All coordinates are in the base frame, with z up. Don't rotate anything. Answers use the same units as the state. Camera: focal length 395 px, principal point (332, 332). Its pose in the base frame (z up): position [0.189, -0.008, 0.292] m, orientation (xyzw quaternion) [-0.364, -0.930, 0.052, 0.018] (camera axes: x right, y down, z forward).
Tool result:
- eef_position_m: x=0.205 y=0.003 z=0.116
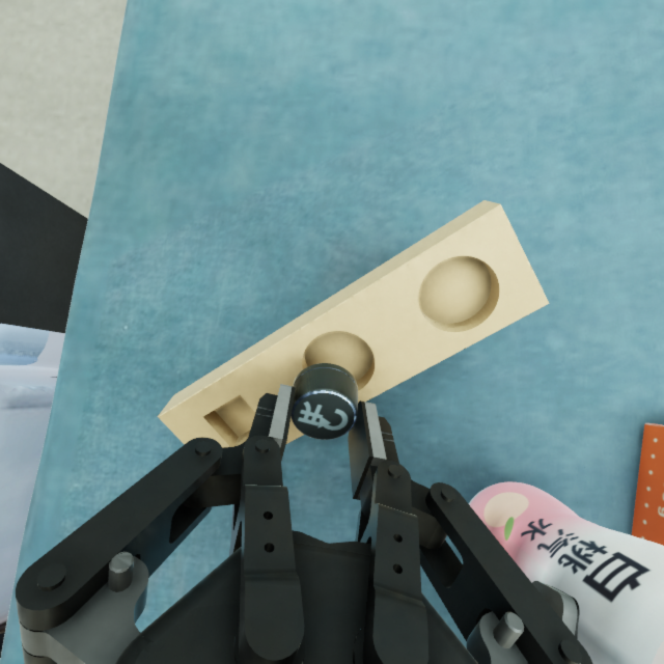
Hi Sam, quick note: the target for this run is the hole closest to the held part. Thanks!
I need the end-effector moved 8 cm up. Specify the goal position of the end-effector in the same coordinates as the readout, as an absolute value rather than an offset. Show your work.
Now at x=0.205 y=0.003 z=0.116
Move by x=0.000 y=0.000 z=0.080
x: 0.205 + 0.000 = 0.205
y: 0.003 + 0.000 = 0.003
z: 0.116 + 0.080 = 0.196
So: x=0.205 y=0.003 z=0.196
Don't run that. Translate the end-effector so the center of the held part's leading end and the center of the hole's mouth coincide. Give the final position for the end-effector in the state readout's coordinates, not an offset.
x=0.192 y=-0.001 z=0.107
